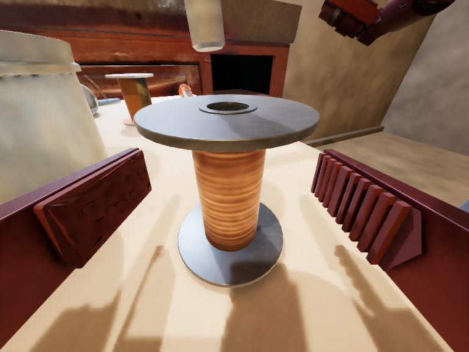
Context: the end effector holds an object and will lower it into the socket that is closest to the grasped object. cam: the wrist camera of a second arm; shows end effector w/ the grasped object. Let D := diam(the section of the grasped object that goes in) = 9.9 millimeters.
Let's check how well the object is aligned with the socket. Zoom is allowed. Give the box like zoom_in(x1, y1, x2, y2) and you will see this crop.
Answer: zoom_in(150, 0, 310, 160)
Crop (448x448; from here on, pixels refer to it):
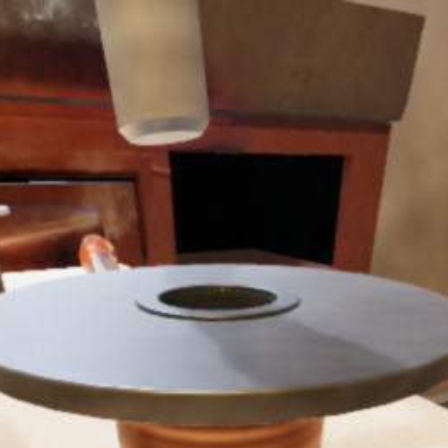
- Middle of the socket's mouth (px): (218, 296)
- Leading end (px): (166, 138)
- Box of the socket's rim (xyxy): [158, 284, 277, 310]
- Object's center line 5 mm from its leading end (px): (157, 78)
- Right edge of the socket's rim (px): (277, 295)
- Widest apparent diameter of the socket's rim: 119 px
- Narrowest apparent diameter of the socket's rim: 26 px
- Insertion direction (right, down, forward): [0.00, 0.82, 0.57]
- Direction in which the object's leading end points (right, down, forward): [0.10, 0.85, 0.52]
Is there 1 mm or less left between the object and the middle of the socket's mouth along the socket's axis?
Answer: No
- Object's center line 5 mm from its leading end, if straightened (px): (161, 77)
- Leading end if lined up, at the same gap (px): (214, 133)
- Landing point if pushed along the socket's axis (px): (176, 283)
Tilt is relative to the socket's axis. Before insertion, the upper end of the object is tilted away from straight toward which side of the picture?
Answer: Left
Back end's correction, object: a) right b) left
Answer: a
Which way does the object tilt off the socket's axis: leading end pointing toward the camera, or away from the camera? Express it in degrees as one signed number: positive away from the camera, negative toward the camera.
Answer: -4
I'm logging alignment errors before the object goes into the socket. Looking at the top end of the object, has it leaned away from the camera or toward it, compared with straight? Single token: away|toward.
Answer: away
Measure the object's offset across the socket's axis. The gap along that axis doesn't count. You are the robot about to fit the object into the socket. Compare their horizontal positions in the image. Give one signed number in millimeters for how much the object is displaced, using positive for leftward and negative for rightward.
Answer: +5 mm
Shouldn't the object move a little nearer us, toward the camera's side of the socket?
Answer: Yes
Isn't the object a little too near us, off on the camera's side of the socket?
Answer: No
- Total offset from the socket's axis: 9 mm
